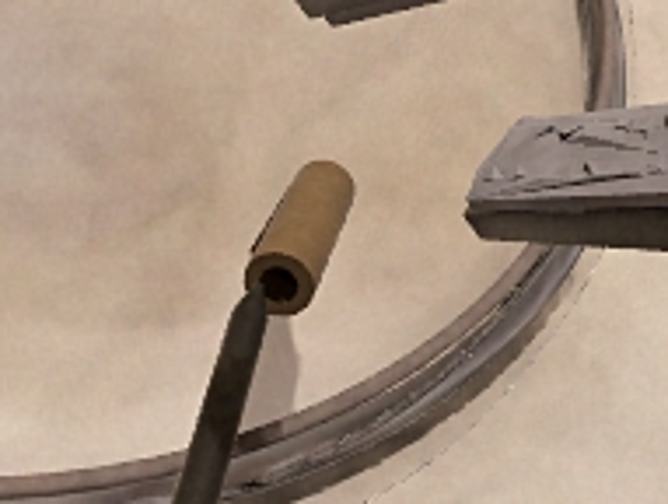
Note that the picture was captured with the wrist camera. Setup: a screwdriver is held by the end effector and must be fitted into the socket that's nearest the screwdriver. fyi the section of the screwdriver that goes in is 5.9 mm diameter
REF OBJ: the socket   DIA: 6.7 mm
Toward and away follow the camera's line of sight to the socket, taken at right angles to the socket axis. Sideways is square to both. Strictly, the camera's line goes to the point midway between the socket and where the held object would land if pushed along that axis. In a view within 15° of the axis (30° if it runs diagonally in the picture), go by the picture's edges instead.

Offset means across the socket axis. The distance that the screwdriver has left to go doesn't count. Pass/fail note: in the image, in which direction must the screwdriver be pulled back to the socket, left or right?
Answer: Right
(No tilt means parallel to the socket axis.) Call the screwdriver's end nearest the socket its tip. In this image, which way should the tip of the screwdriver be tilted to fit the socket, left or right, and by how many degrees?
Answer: Right, 6 degrees
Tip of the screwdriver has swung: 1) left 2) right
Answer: 1
